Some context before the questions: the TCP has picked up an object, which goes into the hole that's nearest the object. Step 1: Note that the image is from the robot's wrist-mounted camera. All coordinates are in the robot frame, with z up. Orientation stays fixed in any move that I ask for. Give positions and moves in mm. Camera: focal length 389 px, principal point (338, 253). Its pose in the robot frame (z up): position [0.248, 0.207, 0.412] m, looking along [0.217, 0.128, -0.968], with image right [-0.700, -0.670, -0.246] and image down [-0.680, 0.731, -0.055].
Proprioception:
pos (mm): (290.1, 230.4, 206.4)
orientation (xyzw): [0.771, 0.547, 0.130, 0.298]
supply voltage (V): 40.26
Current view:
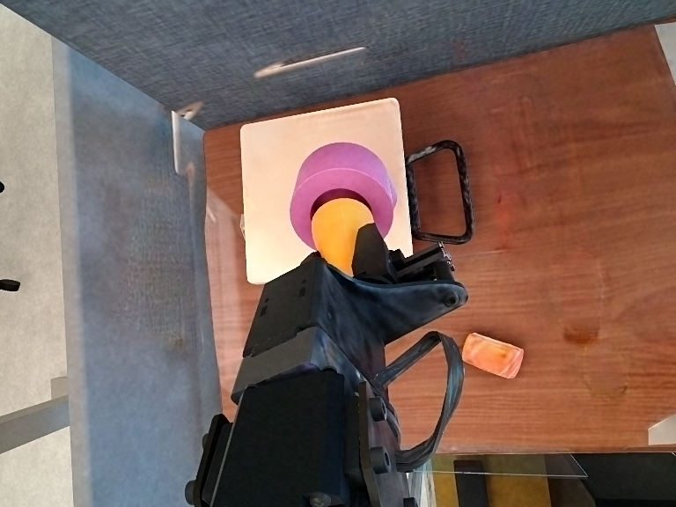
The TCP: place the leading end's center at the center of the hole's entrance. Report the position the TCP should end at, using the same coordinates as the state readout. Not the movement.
(294.2, 228.6, 201.9)
